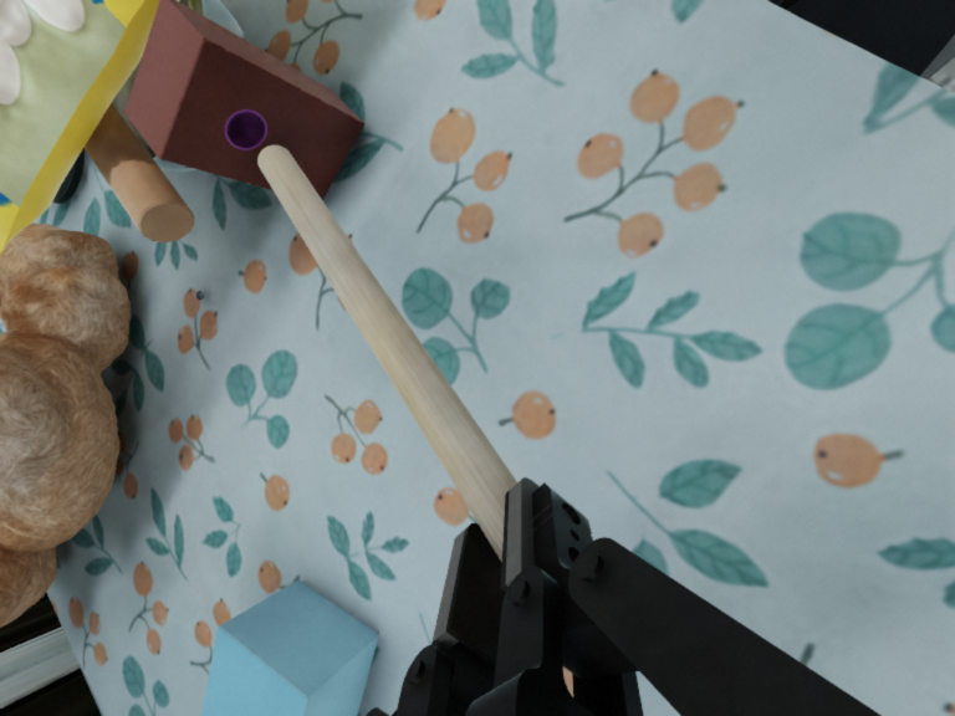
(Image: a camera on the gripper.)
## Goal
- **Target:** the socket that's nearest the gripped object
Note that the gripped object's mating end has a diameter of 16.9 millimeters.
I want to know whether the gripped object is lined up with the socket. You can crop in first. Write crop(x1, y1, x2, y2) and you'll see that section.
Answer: crop(210, 90, 390, 270)
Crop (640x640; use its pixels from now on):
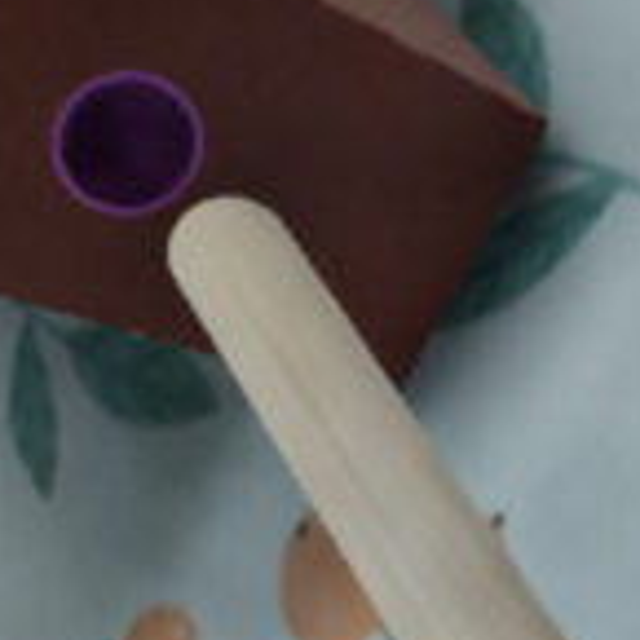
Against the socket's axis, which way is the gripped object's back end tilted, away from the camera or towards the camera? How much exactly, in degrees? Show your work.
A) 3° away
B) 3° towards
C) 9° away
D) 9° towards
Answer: Leading end at [230, 252]
50 mm back along its center line: [362, 455]
If it were straight, that would be at [421, 471]
The difference has a component of 45.2 px towards the camera
At about 5.53 px/mm, that's 45.2 / 5.53 = 8.2 mm
Its back end leans asin(8.2 / 50) = 9° that way, so its leading end points away from the camera
Answer: D
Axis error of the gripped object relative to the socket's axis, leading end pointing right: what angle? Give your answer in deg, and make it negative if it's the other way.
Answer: 5
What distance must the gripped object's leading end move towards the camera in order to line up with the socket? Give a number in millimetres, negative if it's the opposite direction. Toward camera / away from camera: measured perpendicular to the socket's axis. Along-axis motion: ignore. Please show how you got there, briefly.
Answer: Leading end at [230, 252], socket at [129, 145]
Gap along the axis ≈ 19.1 mm
Pushed straight in, it lands at [163, 175]
Its miss has a component of 44.1 px away from the camera
Scale that way ≈ 6.66 px/mm
Offset = 44.1 / 6.66 = 6.6 mm
Answer: 6.6
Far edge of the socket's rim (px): [170, 192]
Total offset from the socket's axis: 6.7 mm
